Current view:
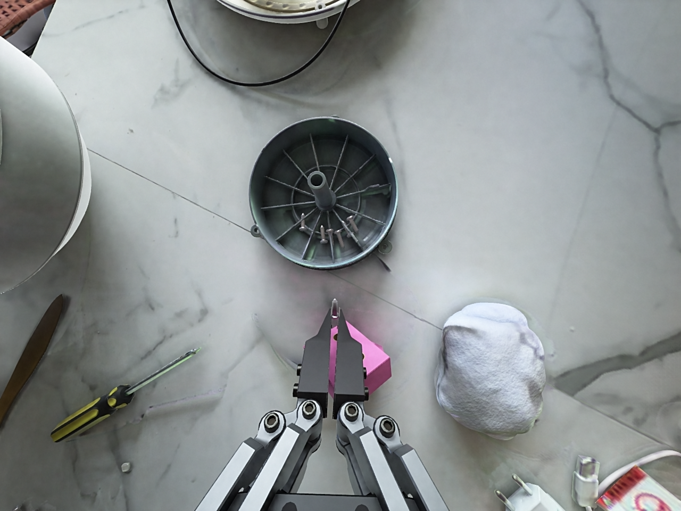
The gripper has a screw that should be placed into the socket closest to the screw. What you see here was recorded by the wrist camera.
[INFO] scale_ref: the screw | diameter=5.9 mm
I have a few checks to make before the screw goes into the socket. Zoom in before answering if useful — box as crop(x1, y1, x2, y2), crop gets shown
crop(270, 290, 370, 390)
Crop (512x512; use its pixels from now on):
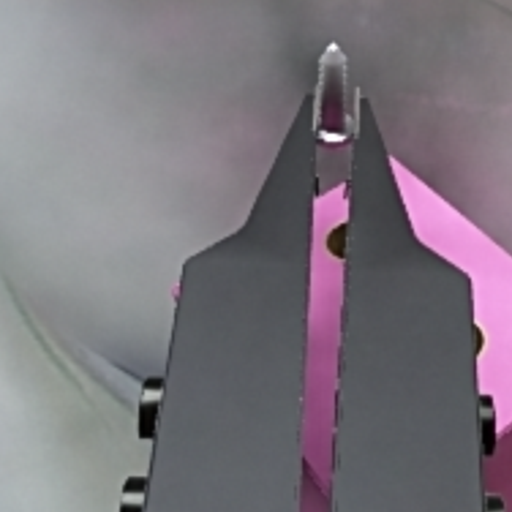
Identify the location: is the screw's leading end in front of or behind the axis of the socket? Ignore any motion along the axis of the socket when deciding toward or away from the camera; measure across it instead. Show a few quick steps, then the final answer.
Leading end at (333, 139), socket at (351, 239)
Gap along the axis ≈ 14.1 mm
Pushed straight in, it lands at (349, 220)
Its miss has a component of 18.4 px away from the viewer
Scale that way ≈ 5.35 px/mm
Offset = 18.4 / 5.35 = 3.4 mm
Answer: behind
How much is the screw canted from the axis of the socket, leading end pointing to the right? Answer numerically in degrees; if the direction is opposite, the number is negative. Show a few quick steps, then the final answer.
Leading end at (333, 139)
10 mm back along its center line: (333, 78)
If it were straight, that would be at (320, 77)
The difference has a component of 12.0 px to the right
At about 7.84 px/mm, that's 12.0 / 7.84 = 1.5 mm
Its tail end leans asin(1.5 / 10) = 9° that way, so its leading end points to the left
Answer: -9
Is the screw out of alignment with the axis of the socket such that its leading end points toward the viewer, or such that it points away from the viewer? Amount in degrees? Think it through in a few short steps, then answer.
Leading end at (333, 139)
10 mm back along its center line: (333, 78)
If it were straight, that would be at (320, 77)
The difference has a component of 2.5 px toward the viewer
At about 4.7 px/mm, that's 2.5 / 4.7 = 0.5 mm
Its tail end leans asin(0.5 / 10) = 3° that way, so its leading end points away from the viewer
Answer: 3 deg away
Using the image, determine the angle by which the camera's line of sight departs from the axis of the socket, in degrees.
46
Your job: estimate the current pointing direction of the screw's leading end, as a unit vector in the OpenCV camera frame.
[-0.01, 0.90, 0.44]
